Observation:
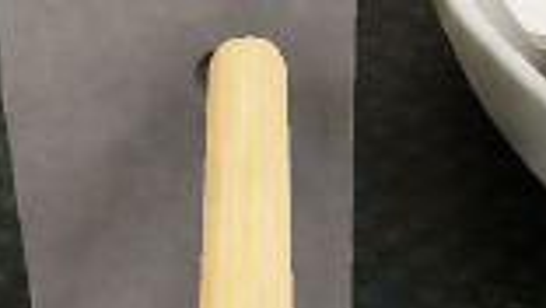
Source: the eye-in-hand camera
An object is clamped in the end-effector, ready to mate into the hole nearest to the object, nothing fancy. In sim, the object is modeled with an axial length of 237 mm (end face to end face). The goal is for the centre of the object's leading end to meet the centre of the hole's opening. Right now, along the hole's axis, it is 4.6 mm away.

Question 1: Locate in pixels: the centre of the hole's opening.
(235, 82)
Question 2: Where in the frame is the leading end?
(247, 62)
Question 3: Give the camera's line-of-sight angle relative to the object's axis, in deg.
37
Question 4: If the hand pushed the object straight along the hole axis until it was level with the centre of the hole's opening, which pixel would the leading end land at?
(242, 28)
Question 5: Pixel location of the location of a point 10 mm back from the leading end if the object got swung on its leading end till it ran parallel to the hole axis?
(261, 142)
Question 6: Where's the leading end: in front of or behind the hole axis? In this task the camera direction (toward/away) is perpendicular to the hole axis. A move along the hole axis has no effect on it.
in front
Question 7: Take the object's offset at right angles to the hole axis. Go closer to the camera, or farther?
Farther.
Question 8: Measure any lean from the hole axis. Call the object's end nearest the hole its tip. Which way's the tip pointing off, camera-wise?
Toward the camera.
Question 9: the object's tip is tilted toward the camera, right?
yes
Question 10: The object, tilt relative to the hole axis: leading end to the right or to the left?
right
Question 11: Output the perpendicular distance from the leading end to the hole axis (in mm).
4.4
